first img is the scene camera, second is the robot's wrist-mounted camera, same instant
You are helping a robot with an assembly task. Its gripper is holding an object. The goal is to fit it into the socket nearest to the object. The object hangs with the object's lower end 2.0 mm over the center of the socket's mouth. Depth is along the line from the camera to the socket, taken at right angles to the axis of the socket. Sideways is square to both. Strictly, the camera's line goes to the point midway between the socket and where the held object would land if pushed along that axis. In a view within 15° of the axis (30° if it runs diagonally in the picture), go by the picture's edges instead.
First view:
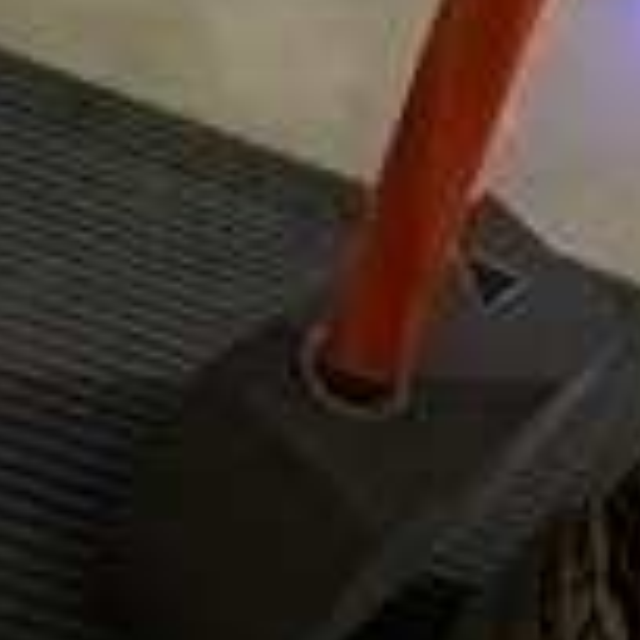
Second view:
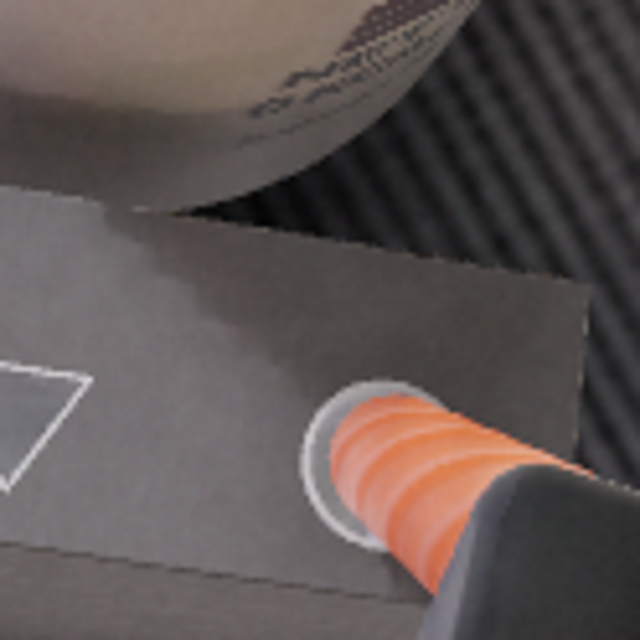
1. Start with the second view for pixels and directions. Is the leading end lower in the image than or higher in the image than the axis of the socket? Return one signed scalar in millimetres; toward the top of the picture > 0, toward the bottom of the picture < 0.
0

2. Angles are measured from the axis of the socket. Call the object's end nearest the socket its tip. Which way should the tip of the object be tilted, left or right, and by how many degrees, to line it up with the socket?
Left, 9 degrees

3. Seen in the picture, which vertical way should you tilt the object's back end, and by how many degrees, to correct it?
Up, 14°

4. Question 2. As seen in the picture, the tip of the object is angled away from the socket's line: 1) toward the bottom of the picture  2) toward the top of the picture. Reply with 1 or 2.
2

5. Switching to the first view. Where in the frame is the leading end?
[362, 355]

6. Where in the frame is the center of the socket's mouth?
[355, 368]

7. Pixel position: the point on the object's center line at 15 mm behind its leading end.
[411, 222]

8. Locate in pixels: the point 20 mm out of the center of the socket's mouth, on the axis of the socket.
[447, 232]

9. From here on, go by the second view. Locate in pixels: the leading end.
[395, 461]

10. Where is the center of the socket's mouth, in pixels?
[386, 465]

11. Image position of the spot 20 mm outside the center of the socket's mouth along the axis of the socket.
[462, 401]

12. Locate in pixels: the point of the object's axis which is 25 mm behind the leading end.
[422, 479]

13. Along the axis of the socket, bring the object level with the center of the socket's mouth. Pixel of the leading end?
[388, 467]

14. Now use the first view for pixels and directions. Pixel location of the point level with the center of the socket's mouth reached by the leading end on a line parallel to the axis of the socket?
[353, 368]
